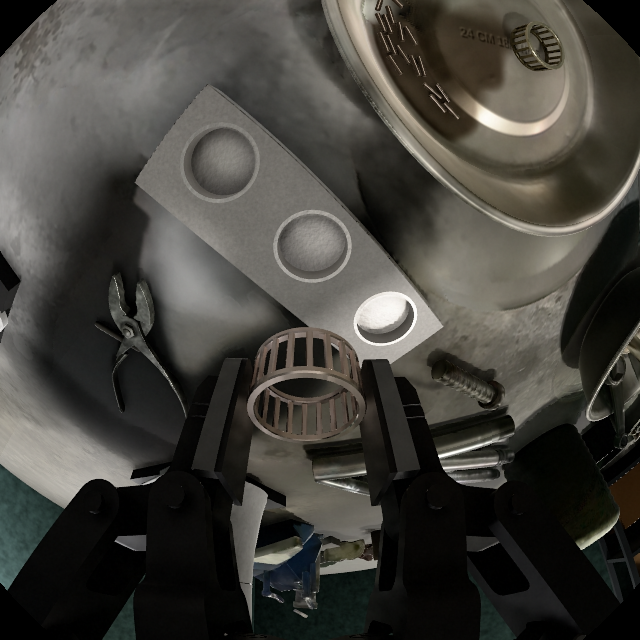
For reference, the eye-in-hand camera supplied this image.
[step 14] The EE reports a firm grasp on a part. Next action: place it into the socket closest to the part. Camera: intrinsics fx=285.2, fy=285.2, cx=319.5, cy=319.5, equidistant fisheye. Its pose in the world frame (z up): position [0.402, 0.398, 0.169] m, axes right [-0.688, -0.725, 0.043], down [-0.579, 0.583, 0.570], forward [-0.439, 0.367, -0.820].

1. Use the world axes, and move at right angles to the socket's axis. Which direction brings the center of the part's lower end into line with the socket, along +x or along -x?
+x
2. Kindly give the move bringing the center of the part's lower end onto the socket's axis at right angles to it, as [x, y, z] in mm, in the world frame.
[5.0, -9.9, 0.0]
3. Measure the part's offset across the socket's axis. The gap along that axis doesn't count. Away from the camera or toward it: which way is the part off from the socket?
away
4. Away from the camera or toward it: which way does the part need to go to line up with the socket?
toward
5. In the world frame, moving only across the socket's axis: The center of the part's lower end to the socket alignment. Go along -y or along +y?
-y
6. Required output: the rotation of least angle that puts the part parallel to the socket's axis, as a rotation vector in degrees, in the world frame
[1, -1, 0]
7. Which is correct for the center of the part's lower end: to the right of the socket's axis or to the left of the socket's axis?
left
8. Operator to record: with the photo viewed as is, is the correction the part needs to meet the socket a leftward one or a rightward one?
Rightward
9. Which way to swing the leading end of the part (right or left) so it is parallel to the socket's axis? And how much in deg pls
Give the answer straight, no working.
1 deg left
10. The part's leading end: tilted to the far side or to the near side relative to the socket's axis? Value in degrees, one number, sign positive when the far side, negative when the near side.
0
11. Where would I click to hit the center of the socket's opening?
(312, 247)
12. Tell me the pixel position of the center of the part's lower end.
(306, 368)
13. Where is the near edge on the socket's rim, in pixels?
(311, 213)
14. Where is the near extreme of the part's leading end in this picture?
(304, 326)
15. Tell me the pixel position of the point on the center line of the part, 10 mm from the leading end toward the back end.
(306, 392)
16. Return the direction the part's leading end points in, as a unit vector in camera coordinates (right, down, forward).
[-0.03, -0.57, 0.82]
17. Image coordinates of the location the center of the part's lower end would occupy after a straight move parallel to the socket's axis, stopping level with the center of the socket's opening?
(306, 265)
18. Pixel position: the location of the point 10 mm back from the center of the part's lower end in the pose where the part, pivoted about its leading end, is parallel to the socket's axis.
(307, 392)
